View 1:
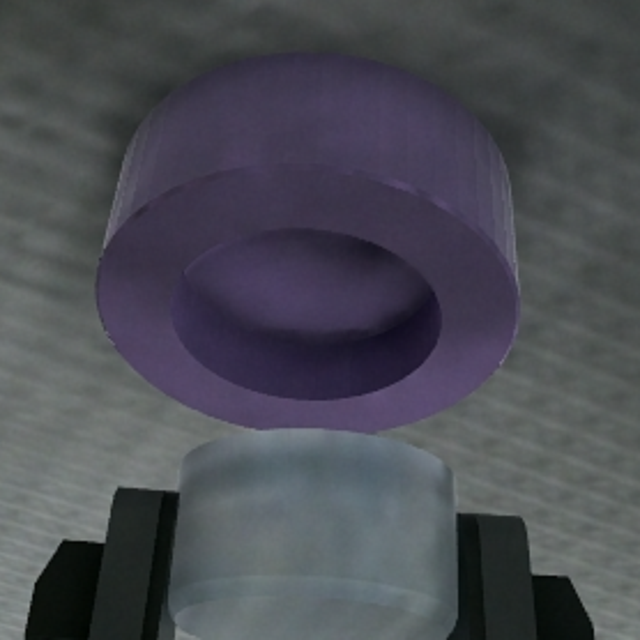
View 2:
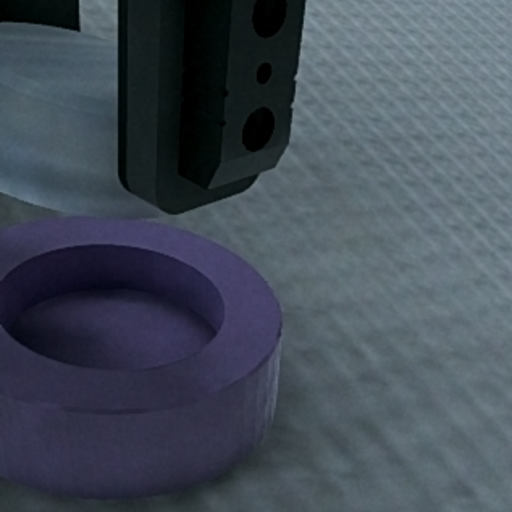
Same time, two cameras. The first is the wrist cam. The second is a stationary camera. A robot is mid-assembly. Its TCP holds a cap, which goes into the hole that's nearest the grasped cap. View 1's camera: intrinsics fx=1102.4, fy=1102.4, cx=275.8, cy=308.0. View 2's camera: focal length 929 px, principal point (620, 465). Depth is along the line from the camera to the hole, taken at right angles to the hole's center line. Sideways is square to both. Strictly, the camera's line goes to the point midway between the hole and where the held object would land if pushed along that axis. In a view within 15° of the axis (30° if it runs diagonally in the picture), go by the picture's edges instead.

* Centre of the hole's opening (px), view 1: (304, 322)
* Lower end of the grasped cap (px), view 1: (316, 480)
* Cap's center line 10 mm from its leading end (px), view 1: (312, 568)
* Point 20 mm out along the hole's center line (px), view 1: (294, 454)
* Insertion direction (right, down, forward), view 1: [0.08, -0.77, 0.63]
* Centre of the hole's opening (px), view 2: (114, 303)
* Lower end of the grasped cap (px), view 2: (81, 172)
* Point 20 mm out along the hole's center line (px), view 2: (108, 201)
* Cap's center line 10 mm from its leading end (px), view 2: (85, 108)
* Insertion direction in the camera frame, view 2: [-0.30, 0.69, 0.66]
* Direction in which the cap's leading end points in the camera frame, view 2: [-0.36, 0.79, 0.49]
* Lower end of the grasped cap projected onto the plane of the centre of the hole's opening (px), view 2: (92, 300)
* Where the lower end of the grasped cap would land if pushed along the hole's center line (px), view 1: (326, 313)
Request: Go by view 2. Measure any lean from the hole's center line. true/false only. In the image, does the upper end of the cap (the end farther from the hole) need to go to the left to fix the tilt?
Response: true
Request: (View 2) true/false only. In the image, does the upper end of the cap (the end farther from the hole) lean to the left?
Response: false
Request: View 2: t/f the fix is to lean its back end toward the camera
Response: true
